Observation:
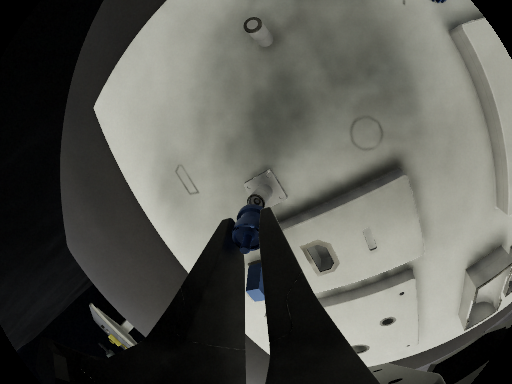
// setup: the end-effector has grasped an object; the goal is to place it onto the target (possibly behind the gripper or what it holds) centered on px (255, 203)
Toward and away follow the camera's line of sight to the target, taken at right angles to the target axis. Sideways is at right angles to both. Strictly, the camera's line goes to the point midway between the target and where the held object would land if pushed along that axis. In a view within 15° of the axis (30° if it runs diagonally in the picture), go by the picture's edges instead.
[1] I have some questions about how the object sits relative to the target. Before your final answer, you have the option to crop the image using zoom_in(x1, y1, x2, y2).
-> zoom_in(200, 170, 300, 270)
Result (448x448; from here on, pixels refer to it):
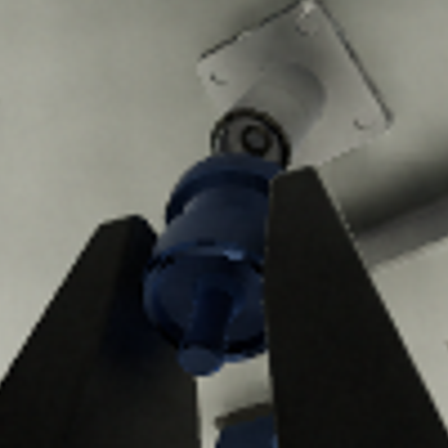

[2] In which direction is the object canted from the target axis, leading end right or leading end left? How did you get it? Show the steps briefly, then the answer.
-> Leading end at x=241, y=215
20 mm back along its center line: x=204, y=343
If it were straight, that would be at x=161, y=328
The difference has a component of 42.7 px right
At about 12.34 px/mm, that's 42.7 / 12.34 = 3.5 mm
Its back end leans asin(3.5 / 20) = 10° that way, so its leading end points left
Answer: left

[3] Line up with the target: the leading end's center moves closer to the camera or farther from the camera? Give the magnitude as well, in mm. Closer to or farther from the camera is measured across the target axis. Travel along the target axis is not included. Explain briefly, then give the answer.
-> Leading end at x=241, y=215, target at x=248, y=149
Gap along the axis ≈ 2.6 mm
Pushed straight on, it lands at x=249, y=203
Its miss has a component of 43.0 px farther from the camera
Scale that way ≈ 8.43 px/mm
Offset = 43.0 / 8.43 = 5.1 mm
Answer: closer, 5.1 mm

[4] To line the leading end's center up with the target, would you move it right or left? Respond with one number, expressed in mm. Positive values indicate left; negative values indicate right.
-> +3.2

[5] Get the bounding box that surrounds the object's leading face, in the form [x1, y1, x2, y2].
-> [169, 150, 313, 274]

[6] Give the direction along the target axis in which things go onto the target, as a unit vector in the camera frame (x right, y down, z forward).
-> [0.31, -0.35, 0.88]

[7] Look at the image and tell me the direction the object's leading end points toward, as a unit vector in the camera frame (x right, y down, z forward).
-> [0.14, -0.41, 0.90]

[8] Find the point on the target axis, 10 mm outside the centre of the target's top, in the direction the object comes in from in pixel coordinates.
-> x=213, y=194
